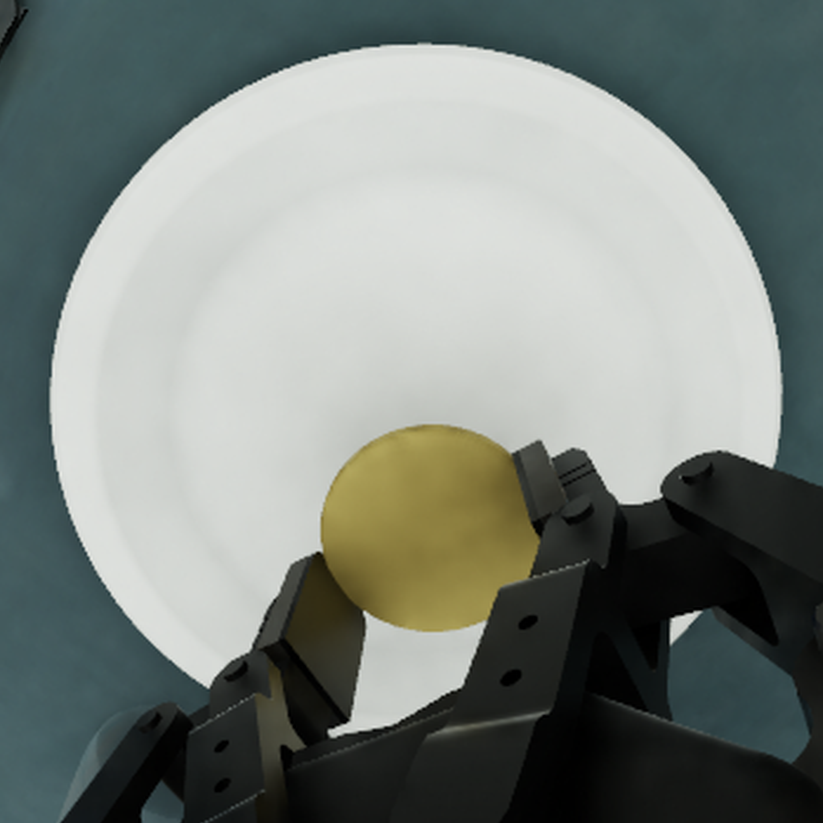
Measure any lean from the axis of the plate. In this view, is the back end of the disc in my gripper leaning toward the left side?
Yes
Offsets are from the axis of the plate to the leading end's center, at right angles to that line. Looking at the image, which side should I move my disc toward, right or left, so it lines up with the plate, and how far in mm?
Right, 3.7 mm
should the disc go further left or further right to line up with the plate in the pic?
further right
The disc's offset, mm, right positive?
-3.7 mm
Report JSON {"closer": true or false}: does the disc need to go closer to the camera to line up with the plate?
{"closer": true}
